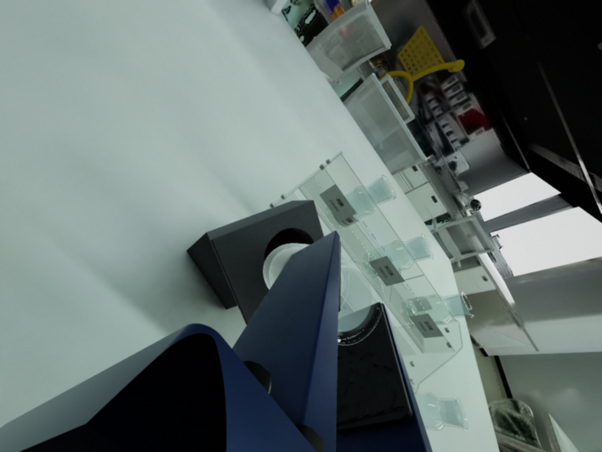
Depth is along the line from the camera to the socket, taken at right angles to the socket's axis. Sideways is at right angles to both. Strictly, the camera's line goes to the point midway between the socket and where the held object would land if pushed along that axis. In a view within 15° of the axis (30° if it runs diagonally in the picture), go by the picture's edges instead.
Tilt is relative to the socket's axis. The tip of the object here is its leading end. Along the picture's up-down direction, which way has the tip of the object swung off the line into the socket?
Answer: Downward

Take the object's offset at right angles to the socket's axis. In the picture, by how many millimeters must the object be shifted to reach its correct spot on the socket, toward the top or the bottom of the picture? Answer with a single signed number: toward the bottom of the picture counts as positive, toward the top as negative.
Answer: -10.6 mm

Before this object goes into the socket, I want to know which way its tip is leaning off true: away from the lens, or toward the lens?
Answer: Away from the lens

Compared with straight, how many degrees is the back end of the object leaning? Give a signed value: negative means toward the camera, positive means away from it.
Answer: -11°

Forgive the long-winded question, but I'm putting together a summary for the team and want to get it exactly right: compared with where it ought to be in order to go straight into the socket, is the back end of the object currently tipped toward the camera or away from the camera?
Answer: Toward
